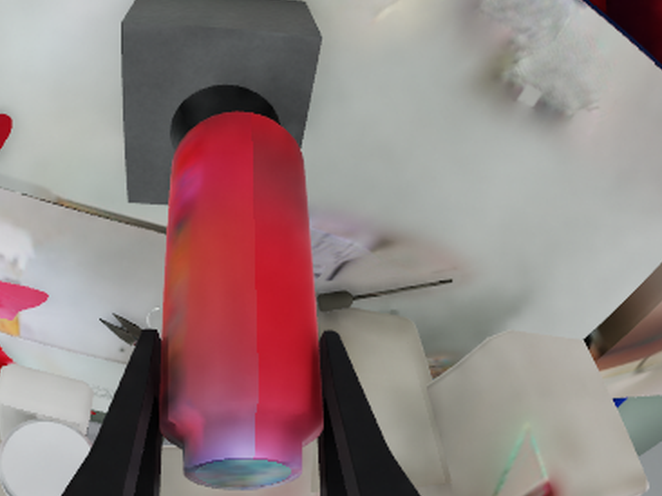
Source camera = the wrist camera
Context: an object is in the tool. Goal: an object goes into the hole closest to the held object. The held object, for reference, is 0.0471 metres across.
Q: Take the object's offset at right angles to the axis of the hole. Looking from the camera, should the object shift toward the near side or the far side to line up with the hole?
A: Far side

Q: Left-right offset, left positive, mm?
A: -4.9 mm
